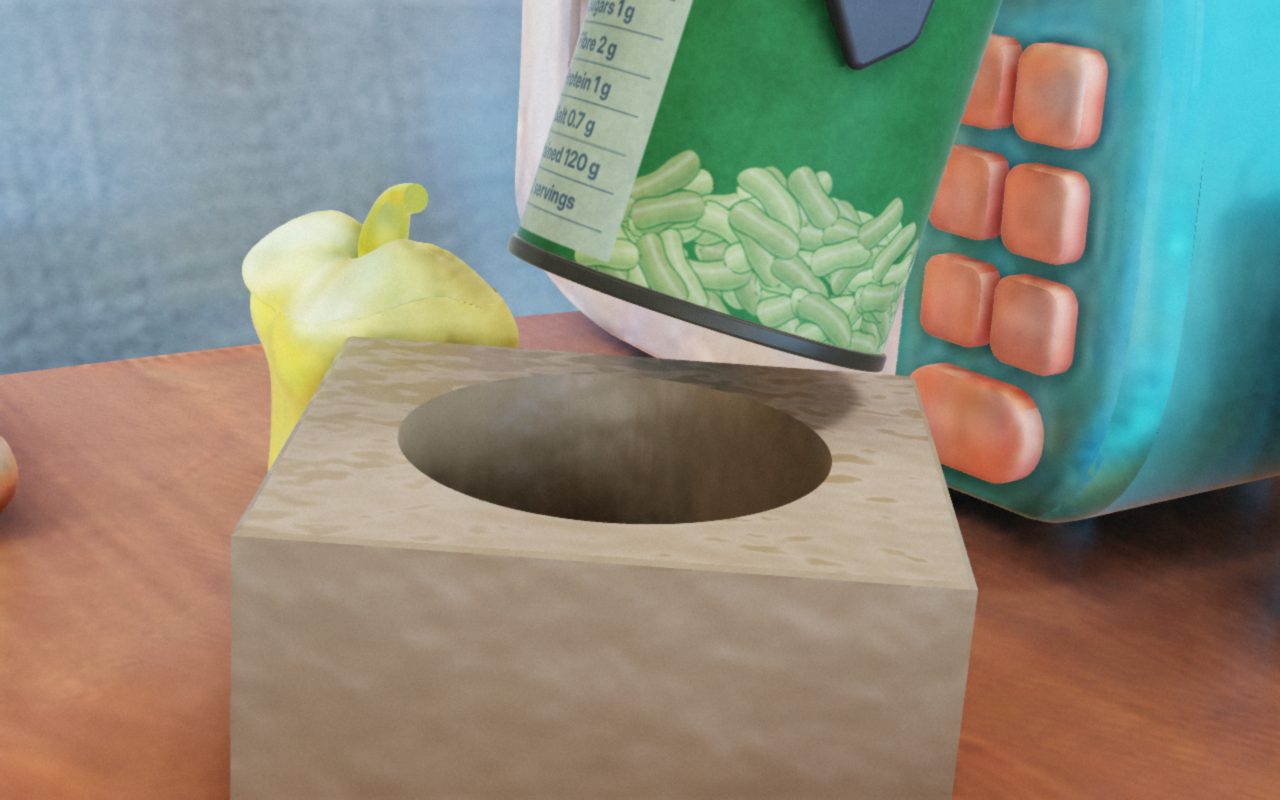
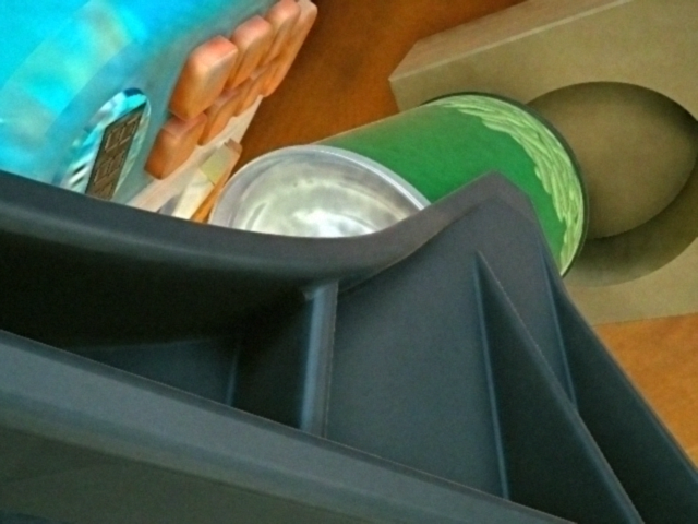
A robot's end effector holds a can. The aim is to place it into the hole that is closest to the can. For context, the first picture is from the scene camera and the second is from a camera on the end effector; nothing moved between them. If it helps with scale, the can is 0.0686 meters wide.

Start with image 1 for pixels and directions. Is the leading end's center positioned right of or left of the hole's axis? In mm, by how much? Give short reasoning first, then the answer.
Leading end at (694, 309), hole at (615, 442)
Gap along the axis ≈ 14.1 mm
Pushed straight in, it lands at (688, 386)
Its miss has a component of 68.8 px right
Scale that way ≈ 5.91 px/mm
Offset = 68.8 / 5.91 = 11.6 mm
Answer: Right, 11.6 mm
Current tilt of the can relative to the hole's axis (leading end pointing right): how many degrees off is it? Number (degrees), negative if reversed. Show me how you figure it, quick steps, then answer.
Leading end at (694, 309)
50 mm back along its center line: (784, 33)
If it were straight, that would be at (716, 21)
The difference has a component of 71.3 px right
At about 5.91 px/mm, that's 71.3 / 5.91 = 12.1 mm
Its rear end leans asin(12.1 / 50) = 14° that way, so its leading end points left
Answer: -14
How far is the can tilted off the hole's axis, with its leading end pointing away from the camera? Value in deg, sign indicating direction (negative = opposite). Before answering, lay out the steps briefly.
If it were straight, the can would be seen about 74° from end-on
It's seen about 86° from end-on
Its rear end leans 86 - 74 = 12° farther from the camera, so its leading end points closer to the camera
Answer: -12
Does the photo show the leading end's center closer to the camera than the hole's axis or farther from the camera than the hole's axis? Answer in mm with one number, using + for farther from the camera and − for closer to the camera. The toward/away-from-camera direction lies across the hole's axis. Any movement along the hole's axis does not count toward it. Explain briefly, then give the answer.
Image 1: leading end at (694, 309), hole at (615, 442)
Image 2: leading end at (471, 206), hole at (587, 194)
Let g be the gap along the axis, d the offset away from image 1's camera, and s the offset to the right in image 1
s ≈ 11.6 mm
In image 1 it looks 23.9 mm out along the axis: 0.94 g + 0.34 d - 0.01 s = 23.9
In image 2 it looks -33.1 mm across the axis (right is positive): -0.99 d - 0.14 s = -33.1
Solving: g = 14.0 mm, d = 31.8 mm
Answer: 31.8
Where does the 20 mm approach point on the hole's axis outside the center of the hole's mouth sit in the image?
(623, 323)
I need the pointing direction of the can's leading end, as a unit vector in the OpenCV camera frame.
[-0.31, 0.94, 0.12]
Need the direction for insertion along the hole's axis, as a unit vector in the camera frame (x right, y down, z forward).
[-0.06, 0.95, 0.32]
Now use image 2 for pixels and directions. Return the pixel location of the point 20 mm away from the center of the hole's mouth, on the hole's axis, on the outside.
(590, 226)
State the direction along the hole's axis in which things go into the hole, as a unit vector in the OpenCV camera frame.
[0.28, -0.54, 0.79]
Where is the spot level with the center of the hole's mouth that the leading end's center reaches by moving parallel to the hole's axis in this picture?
(477, 185)
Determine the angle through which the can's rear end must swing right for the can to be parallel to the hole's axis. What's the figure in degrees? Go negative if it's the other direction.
15
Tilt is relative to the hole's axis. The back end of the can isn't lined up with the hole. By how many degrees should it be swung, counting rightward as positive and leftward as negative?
+15°
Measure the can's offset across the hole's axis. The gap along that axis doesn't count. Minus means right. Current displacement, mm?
33.8 mm
